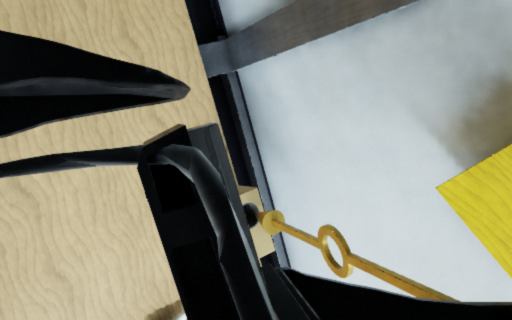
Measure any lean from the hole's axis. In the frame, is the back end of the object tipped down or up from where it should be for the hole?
down
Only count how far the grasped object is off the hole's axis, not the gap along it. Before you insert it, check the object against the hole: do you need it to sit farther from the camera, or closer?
Closer
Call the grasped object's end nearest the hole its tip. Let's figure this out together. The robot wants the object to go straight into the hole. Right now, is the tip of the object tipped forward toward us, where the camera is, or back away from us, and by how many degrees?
Back away from us, 8 degrees.
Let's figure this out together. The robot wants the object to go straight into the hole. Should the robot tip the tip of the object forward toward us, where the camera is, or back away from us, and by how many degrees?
Forward toward us, 8 degrees.
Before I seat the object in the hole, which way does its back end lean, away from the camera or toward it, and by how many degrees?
Toward the camera, by 8 degrees.
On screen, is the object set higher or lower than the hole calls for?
higher
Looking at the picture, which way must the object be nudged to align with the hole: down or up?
Down
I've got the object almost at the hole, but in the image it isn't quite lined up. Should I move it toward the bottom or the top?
bottom
